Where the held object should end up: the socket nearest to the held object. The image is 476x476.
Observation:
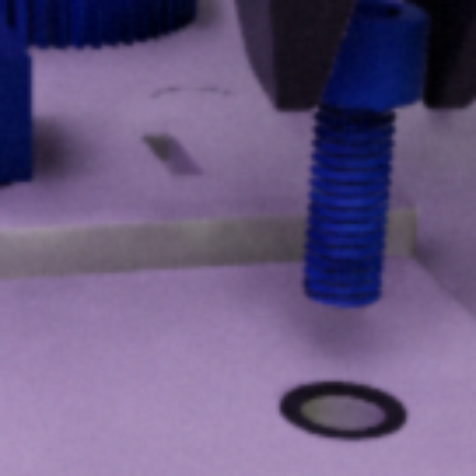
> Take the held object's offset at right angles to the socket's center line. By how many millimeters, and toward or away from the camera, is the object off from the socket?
6.1 mm away from the camera.

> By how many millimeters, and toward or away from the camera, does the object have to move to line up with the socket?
6.1 mm toward the camera.

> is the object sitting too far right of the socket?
no

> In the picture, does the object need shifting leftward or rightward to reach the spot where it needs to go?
It needs shifting rightward.
